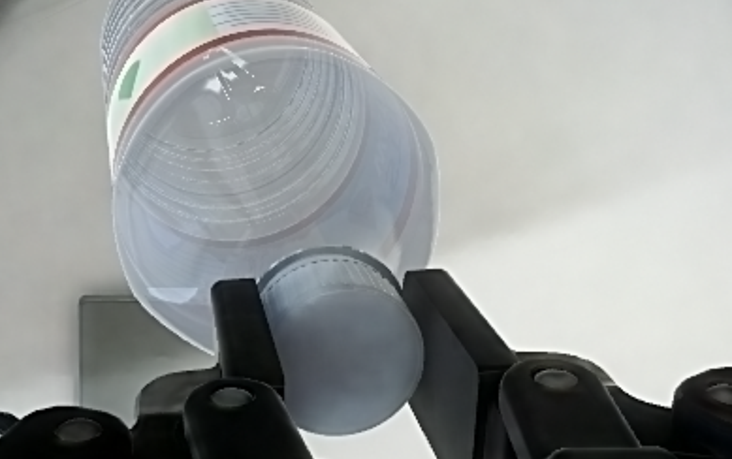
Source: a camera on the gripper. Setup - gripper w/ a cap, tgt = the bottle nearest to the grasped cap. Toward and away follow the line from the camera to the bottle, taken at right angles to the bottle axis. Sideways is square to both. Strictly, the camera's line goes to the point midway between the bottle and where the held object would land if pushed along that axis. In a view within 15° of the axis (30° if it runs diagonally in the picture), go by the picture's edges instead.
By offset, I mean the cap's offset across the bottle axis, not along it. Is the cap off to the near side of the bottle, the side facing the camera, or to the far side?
far

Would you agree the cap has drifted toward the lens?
No

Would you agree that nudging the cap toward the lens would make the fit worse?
No

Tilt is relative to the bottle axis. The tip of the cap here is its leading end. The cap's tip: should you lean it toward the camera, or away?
toward

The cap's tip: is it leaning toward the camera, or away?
away
